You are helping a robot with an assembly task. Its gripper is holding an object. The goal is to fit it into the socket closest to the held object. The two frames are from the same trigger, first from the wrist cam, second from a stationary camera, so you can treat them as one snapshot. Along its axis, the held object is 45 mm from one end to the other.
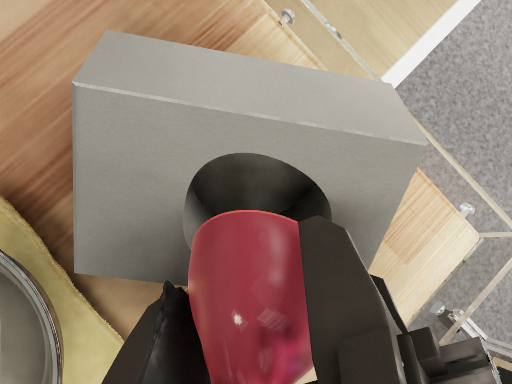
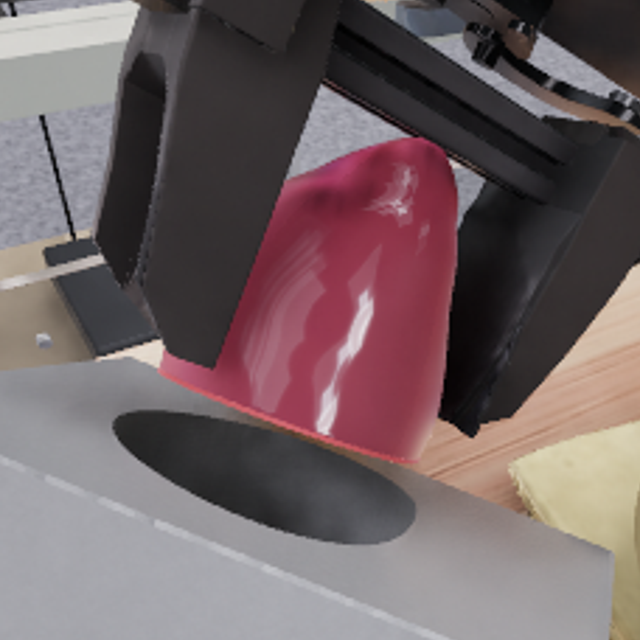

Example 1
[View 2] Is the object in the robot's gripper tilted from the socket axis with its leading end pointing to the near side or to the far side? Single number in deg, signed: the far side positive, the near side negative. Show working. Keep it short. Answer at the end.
If it were straight, the object would be seen about 77° from end-on
It's seen about 86° from end-on
Its tail end leans 86 - 77 = 9° to the far side, so its leading end points to the near side
So: -9

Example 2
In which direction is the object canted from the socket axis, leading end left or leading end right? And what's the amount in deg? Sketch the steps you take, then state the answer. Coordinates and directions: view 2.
Leading end at [298, 420]
30 mm back along its center line: [367, 231]
If it were straight, that would be at [365, 228]
The difference has a component of 2.9 px right
At about 7.03 px/mm, that's 2.9 / 7.03 = 0.4 mm
Its tail end leans asin(0.4 / 30) = 1° that way, so its leading end points left
So: 1° left

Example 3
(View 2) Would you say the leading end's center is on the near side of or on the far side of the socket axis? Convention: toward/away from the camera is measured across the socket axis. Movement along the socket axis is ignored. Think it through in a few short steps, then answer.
View 2: leading end at [298, 420], socket at [277, 473]
View 1: leading end at [255, 258], socket at [253, 218]
Let g be the gap along the axis, d the offset away from view 2's camera, and s the offset to the right in view 2
s ≈ 0.3 mm
In view 2 it looks 8.5 mm out along the axis: 0.96 g + 0.28 d = 8.5
In view 1 it looks 11.6 mm out along the axis: 0.63 g + 0.78 d + 0.03 s = 11.6
Solving: g = 5.9 mm, d = 10.1 mm
So: Far side
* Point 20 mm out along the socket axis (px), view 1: [255, 268]
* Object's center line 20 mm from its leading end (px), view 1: [257, 319]
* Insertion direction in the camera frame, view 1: [-0.03, -0.59, 0.81]
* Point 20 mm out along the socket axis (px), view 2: [324, 340]
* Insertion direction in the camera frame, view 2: [-0.36, 0.92, 0.17]
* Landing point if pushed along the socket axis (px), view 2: [286, 455]
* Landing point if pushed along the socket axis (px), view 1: [254, 245]

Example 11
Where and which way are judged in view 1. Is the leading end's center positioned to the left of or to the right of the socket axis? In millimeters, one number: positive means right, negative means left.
0.0
